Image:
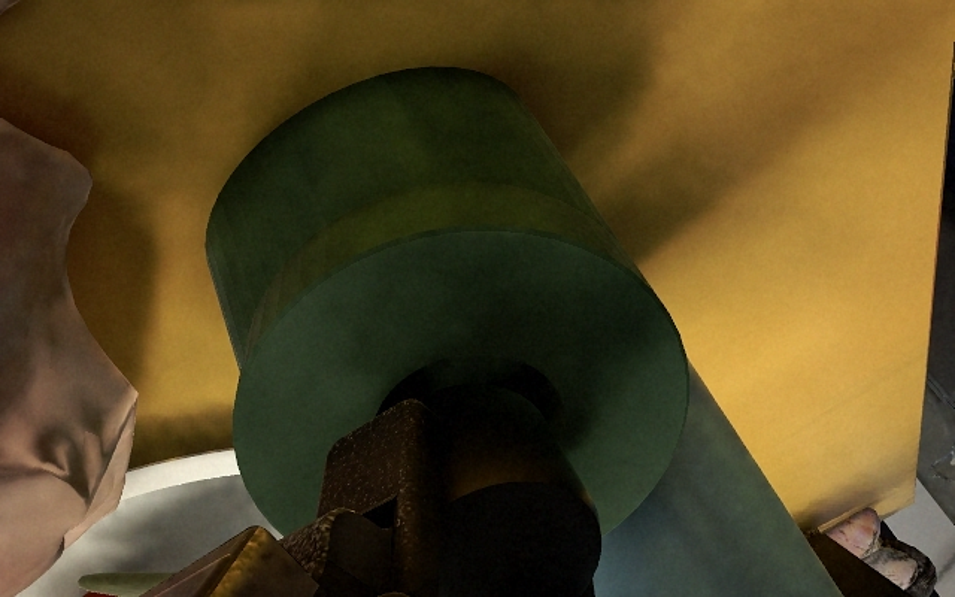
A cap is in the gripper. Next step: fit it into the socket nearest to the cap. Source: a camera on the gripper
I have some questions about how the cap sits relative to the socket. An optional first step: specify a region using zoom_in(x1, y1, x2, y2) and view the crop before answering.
zoom_in(160, 147, 610, 597)
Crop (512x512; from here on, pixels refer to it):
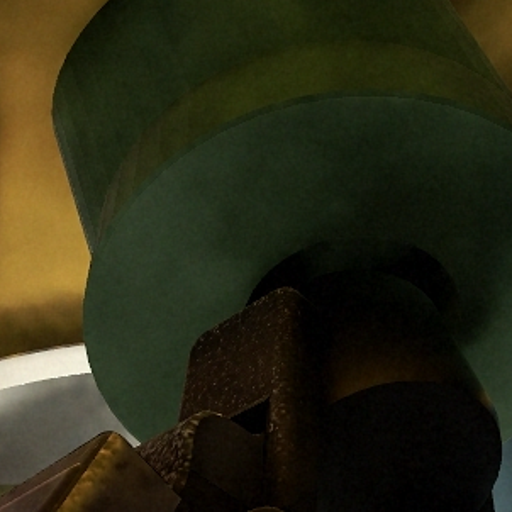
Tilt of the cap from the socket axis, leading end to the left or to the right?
Left
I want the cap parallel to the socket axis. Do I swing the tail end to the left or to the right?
Left
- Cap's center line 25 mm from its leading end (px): (383, 467)
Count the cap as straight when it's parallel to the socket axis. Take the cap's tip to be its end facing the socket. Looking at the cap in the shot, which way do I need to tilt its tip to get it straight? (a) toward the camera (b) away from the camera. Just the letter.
a
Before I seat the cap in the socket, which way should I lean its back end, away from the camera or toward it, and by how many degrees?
Away from the camera, by 4 degrees.
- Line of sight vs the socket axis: 41 degrees
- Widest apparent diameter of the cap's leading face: 220 px
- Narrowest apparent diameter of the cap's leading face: 171 px
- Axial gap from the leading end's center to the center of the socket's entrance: 4 mm
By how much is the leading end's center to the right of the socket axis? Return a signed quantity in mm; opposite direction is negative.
-3
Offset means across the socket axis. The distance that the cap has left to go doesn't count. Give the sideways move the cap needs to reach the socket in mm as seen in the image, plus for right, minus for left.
+3 mm
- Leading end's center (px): (342, 363)
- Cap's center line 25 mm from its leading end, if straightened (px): (363, 480)
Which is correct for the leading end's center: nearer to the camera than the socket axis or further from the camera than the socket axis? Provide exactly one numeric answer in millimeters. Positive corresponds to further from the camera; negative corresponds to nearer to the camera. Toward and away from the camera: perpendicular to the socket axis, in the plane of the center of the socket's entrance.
+4
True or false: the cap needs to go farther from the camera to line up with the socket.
False
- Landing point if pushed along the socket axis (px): (339, 348)
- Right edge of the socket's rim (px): (462, 305)
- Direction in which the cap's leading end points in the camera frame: [-0.26, -0.41, 0.87]
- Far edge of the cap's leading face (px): (359, 443)
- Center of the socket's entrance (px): (352, 328)
